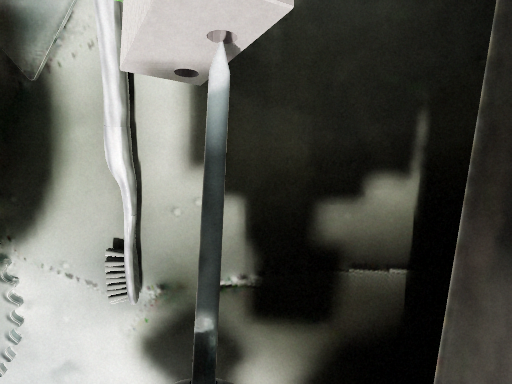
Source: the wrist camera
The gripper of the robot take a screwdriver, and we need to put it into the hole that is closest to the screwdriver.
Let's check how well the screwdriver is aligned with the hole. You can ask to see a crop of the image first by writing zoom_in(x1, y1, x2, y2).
zoom_in(110, 0, 320, 210)
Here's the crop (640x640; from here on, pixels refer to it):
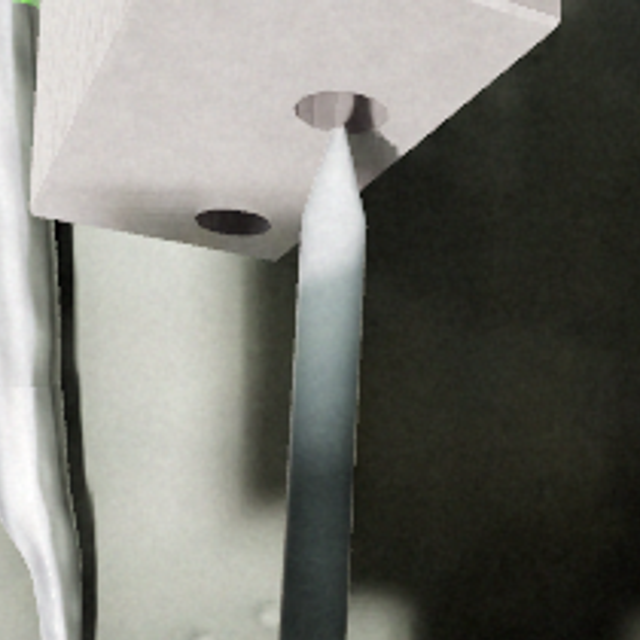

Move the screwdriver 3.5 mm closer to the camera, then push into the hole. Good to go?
Not yet. That move goes the wrong way. Swing the screwdriver's back end 7° farther from the camera, pivoting on its leading end. Move the screwdriver 3.5 mm farther from the camera. Then guide it straight in.
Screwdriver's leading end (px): (338, 130)
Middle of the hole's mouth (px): (341, 113)
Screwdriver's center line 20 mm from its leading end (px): (328, 363)
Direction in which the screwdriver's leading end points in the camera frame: [0.03, -0.98, 0.18]
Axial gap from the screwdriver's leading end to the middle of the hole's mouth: 3.1 mm
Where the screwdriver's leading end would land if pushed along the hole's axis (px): (340, 93)
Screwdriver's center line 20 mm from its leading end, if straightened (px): (329, 371)
